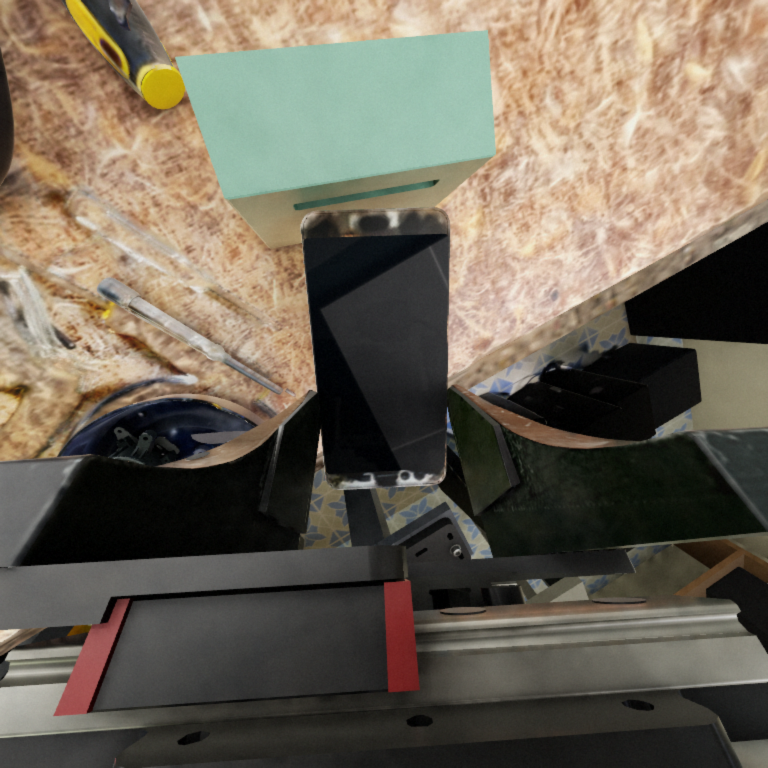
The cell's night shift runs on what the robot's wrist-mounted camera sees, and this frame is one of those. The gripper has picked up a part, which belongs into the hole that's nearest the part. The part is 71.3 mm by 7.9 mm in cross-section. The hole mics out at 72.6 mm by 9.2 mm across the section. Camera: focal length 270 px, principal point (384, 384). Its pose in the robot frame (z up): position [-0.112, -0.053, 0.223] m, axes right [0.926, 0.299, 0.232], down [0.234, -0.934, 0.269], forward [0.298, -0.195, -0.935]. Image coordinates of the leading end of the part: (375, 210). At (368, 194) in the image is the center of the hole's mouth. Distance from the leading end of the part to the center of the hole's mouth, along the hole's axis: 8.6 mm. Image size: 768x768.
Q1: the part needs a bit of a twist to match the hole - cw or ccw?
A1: cw
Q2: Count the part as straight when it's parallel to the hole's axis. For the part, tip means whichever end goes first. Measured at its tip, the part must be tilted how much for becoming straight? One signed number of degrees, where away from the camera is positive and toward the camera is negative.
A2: -6°
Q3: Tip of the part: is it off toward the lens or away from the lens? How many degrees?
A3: Away from the lens, 6°
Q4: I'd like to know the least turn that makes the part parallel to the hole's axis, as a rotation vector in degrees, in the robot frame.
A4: [3, 2, 11]
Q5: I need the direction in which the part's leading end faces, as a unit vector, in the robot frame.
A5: [-0.33, 0.94, -0.05]
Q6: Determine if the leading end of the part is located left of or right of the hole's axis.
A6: right
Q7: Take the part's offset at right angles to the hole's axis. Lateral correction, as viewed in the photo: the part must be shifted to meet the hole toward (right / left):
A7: Left
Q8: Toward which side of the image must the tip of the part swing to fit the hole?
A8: Left
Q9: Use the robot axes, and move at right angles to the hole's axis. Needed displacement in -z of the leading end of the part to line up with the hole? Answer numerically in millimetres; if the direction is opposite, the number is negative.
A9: 5.6
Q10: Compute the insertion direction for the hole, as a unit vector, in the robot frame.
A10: [-0.51, 0.86, 0.00]
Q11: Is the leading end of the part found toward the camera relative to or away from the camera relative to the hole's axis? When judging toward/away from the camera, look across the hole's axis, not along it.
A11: toward
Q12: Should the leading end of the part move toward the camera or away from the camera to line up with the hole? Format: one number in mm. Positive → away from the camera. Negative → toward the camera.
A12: 5.3
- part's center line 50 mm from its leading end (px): (379, 318)
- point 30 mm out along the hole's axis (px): (381, 260)
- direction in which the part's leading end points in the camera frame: [-0.04, -0.97, -0.23]
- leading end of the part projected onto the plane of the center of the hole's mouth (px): (371, 190)
